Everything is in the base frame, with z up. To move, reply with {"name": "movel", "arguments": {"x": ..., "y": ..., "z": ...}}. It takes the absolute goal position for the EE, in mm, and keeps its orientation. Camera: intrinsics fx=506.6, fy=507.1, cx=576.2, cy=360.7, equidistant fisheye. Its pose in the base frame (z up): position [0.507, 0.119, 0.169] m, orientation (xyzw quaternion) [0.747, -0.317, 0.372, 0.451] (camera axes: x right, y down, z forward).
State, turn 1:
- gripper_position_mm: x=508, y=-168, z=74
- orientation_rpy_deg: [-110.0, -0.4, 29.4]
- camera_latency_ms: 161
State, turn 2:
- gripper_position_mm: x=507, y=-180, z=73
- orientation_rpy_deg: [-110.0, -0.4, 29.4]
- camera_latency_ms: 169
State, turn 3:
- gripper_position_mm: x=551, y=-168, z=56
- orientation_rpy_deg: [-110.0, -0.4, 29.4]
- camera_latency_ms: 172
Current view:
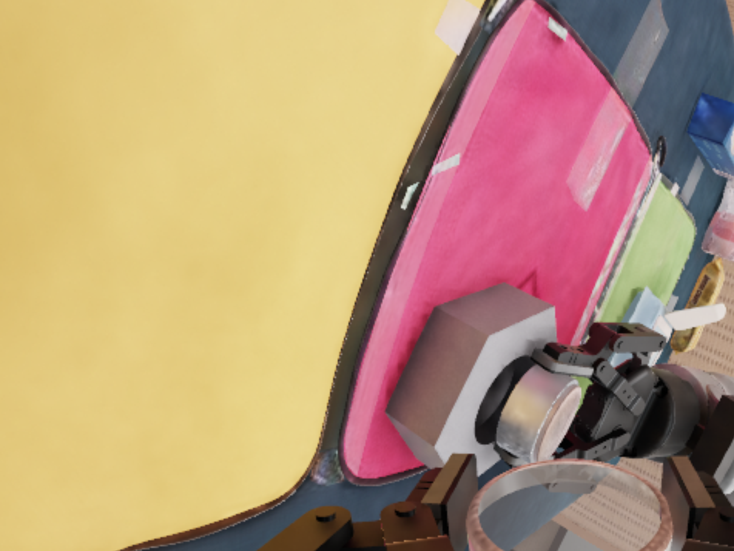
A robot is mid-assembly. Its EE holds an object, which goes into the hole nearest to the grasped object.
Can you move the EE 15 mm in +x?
{"name": "movel", "arguments": {"x": 566, "y": -168, "z": 56}}
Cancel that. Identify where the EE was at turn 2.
x=507, y=-180, z=73
